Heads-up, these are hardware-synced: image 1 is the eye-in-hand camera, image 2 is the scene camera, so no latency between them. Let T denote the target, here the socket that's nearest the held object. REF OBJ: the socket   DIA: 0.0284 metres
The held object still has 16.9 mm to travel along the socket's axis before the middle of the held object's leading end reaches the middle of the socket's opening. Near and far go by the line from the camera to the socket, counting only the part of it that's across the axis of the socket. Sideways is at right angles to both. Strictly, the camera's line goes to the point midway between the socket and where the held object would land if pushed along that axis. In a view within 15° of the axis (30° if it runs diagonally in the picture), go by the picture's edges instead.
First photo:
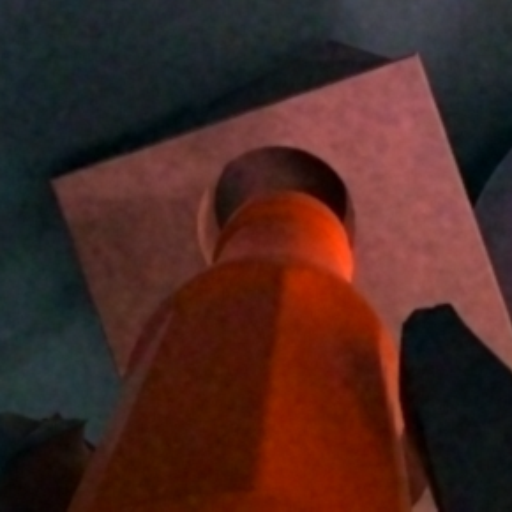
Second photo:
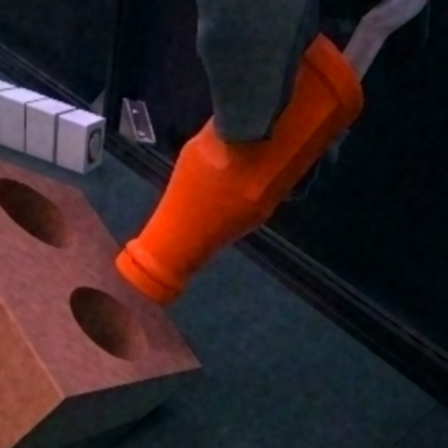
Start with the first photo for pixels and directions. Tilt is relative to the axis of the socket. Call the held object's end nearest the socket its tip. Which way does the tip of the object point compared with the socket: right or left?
Right
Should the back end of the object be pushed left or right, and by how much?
Right, 2.0°
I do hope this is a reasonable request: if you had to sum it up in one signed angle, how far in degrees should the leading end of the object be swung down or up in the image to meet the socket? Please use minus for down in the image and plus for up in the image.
-10.4°
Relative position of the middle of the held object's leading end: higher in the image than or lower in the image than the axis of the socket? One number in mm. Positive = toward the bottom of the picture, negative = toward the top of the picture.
1
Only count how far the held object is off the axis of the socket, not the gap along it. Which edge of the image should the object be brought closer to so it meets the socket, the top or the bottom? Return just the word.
top
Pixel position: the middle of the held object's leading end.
(284, 250)
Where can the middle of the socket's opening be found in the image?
(276, 224)
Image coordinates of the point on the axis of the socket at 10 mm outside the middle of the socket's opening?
(274, 236)
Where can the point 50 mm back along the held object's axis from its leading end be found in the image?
(251, 479)
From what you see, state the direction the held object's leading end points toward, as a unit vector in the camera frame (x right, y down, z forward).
[0.04, -0.18, 0.98]
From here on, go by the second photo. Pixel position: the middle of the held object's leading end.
(143, 284)
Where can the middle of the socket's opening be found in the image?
(111, 323)
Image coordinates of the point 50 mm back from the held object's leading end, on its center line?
(260, 144)
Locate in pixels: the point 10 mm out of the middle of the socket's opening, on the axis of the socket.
(133, 302)
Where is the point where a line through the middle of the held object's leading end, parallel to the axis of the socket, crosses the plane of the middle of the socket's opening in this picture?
(105, 320)
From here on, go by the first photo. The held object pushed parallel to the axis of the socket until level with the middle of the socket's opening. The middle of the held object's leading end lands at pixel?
(286, 228)
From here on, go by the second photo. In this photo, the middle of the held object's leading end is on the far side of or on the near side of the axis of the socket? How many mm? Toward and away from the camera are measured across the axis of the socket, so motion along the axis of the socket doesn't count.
Near side, 1 mm
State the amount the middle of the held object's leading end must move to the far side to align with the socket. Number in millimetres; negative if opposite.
1
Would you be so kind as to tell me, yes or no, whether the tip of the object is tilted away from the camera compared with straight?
No
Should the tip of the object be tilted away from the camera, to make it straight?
Yes
